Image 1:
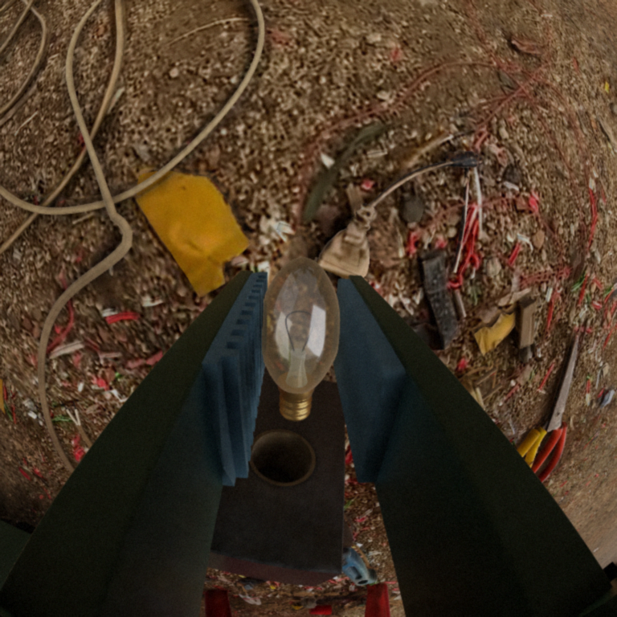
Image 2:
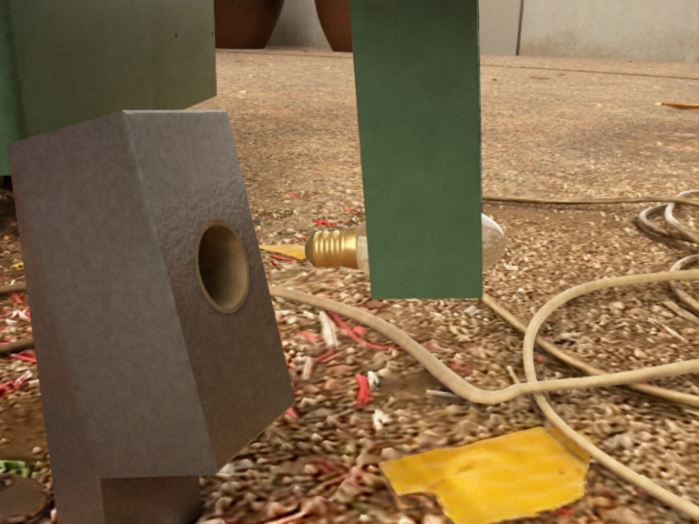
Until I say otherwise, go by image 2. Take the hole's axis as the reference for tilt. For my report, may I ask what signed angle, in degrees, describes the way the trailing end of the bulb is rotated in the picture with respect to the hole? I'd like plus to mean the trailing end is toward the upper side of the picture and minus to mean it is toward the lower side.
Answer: -7°

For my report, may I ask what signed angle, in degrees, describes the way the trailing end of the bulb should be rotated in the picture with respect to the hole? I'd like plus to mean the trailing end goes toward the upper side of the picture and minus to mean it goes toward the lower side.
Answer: +7°

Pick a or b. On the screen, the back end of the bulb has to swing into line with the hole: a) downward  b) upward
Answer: b

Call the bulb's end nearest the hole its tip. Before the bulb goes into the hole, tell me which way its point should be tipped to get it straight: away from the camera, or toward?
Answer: Away
